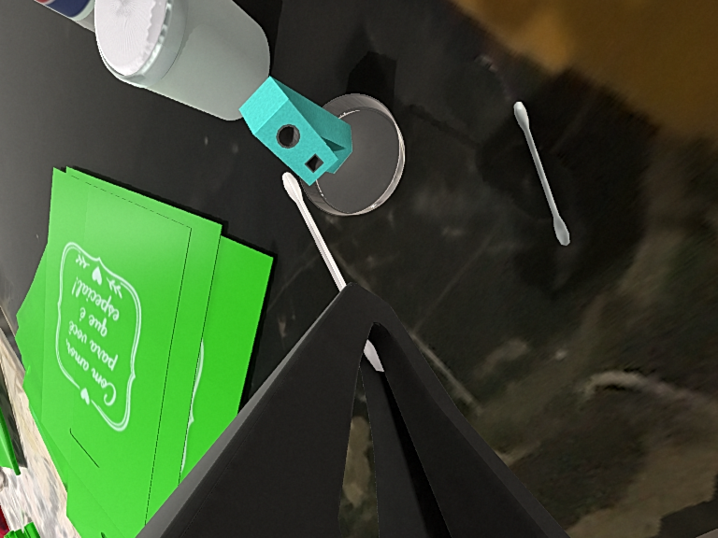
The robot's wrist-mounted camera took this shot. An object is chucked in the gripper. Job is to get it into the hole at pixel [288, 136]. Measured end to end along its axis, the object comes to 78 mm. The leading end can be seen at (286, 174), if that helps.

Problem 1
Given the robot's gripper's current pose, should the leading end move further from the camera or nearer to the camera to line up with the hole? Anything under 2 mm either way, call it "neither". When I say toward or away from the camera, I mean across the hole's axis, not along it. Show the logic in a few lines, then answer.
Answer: Leading end at (286, 174), hole at (288, 136)
Gap along the axis ≈ 26.4 mm
Pushed straight in, it lands at (265, 140)
Its miss has a component of 9.9 px nearer to the camera
Scale that way ≈ 2.3 px/mm
Offset = 9.9 / 2.3 = 4.3 mm
Answer: Further
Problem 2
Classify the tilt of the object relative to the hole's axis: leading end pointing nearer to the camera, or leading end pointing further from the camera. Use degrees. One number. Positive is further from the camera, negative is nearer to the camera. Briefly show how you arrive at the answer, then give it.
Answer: If it were straight, the object would be seen about 36° from end-on
It's seen about 38° from end-on
Its tail end leans 38 - 36 = 2° further from the camera, so its leading end points nearer to the camera
Answer: -2
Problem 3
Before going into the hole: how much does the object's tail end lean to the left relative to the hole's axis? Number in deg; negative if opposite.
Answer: 3
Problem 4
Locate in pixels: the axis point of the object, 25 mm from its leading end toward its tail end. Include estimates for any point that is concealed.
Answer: (308, 219)
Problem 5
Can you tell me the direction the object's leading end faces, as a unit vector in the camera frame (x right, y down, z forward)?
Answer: [-0.42, -0.76, 0.50]
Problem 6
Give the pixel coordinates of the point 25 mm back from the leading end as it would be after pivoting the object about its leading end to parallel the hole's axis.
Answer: (311, 216)
